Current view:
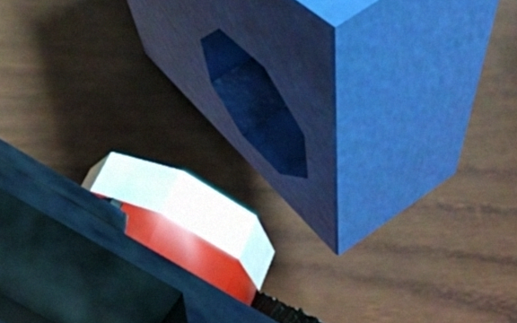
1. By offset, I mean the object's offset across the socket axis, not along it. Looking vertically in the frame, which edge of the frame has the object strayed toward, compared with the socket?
The bottom edge
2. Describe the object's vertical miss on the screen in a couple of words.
Too far down
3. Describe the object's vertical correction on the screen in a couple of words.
Move it up
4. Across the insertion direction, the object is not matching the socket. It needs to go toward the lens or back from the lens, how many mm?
Back from the lens, 14.0 mm.
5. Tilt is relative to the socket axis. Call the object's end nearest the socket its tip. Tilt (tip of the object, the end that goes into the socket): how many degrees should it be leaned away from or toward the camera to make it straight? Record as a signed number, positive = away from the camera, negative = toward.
-14°
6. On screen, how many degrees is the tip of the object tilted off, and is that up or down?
29°, up
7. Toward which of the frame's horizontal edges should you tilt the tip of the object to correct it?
Toward the bottom edge
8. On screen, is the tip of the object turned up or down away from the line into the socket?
up
